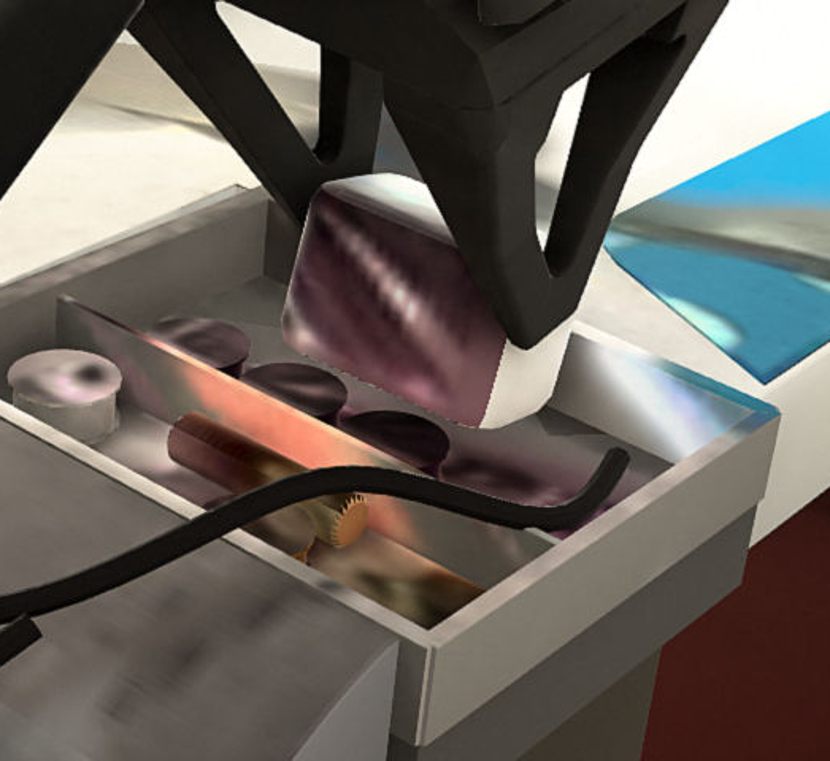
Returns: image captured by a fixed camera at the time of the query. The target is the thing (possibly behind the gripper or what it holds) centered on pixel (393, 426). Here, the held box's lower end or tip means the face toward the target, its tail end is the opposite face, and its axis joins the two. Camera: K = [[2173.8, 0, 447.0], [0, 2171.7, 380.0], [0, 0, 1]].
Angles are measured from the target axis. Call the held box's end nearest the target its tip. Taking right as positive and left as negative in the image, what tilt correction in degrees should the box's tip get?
8°
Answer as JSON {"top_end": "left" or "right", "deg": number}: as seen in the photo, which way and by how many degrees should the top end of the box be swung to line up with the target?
{"top_end": "left", "deg": 8}
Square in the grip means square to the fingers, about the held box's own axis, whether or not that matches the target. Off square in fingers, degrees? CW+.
-10°
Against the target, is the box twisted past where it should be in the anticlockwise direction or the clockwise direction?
anticlockwise
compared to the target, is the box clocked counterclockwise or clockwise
counterclockwise
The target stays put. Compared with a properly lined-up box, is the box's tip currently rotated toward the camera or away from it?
The tip is rotated 10° toward the camera.
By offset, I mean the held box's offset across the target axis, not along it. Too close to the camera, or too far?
Too close.
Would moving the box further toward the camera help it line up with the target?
No
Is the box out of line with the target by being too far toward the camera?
Yes
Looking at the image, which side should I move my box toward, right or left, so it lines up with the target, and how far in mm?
Left, 2.2 mm
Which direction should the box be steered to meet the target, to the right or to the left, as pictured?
It should be steered to the left.
